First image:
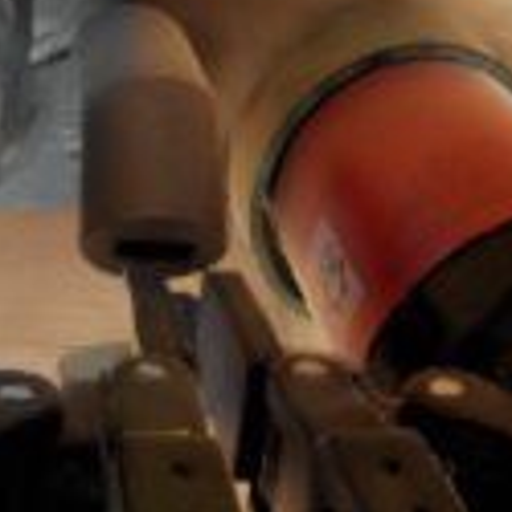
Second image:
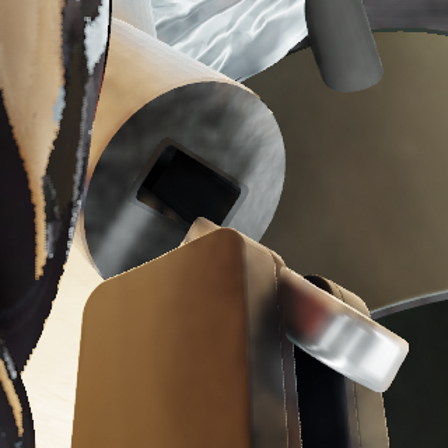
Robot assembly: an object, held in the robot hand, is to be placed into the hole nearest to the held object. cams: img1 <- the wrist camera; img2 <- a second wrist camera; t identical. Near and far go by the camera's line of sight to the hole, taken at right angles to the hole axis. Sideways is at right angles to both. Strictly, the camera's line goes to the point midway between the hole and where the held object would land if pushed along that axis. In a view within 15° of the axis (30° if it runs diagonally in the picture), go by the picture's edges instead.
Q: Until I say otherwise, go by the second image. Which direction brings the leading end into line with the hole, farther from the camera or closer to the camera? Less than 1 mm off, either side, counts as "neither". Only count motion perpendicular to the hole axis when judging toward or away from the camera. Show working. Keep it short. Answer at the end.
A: The second image: leading end at [209, 247], hole at [190, 193]
The first image: leading end at [171, 294], hole at [154, 250]
Let g be the gap along the axis, d the offset away from the second image's camera, and s the offset downward in the second image
s ≈ 3.5 mm
In the second image it looks 5.2 mm out along the axis: 0.66 g + 0.75 d - 0.02 s = 5.2
In the first image it looks 8.3 mm out along the axis: 0.9 g - 0.12 d - 0.41 s = 8.3
Solving: g = 10.5 mm, d = -2.2 mm
Final answer: farther
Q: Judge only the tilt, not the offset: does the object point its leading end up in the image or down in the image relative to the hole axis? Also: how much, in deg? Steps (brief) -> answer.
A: Leading end at [209, 247]
20 mm back along its center line: [334, 330]
If it were straight, that would be at [328, 348]
The difference has a component of 17.7 px up in the image
At about 11.05 px/mm, that's 17.7 / 11.05 = 1.6 mm
Its back end leans asin(1.6 / 20) = 5° that way, so its leading end points down in the image
Final answer: down, 5°
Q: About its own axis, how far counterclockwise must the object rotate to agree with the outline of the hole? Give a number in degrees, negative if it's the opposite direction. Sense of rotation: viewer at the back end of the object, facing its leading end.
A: 1
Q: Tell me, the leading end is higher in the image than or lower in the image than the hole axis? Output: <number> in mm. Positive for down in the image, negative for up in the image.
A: 3.5
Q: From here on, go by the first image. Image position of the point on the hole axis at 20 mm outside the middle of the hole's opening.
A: [155, 346]
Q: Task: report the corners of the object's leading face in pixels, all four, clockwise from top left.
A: [147, 289], [200, 290], [194, 298], [143, 297]
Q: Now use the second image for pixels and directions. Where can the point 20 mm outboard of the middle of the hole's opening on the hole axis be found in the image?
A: [292, 273]
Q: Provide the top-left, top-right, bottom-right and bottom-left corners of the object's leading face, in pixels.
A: [190, 209], [249, 244], [226, 284], [166, 251]
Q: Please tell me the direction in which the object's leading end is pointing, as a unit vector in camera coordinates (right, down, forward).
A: [-0.50, -0.19, 0.85]
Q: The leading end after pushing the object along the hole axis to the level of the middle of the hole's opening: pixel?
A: [161, 207]
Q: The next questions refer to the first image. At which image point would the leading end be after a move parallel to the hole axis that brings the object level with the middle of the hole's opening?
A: [170, 243]
